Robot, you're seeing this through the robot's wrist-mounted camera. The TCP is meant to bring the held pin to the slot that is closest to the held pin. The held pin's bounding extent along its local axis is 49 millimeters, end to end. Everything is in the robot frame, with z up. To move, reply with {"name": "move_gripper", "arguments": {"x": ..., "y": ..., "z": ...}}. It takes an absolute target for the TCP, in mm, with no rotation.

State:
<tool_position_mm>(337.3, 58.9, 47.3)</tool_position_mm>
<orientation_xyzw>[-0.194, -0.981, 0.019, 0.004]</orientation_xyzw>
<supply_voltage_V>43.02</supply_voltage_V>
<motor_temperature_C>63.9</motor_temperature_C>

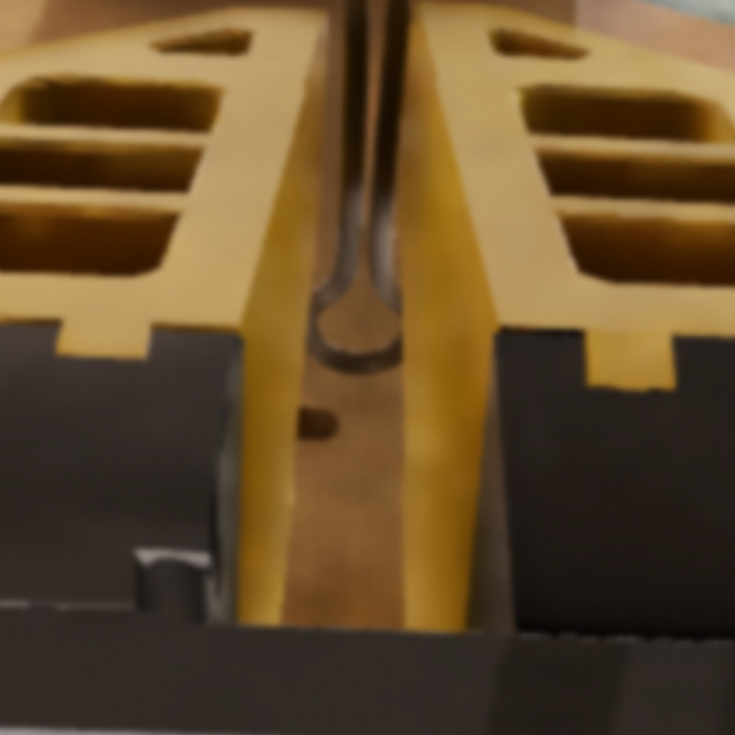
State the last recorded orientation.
[-0.194, -0.981, 0.019, 0.004]
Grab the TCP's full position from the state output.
(337.3, 58.9, 47.3)
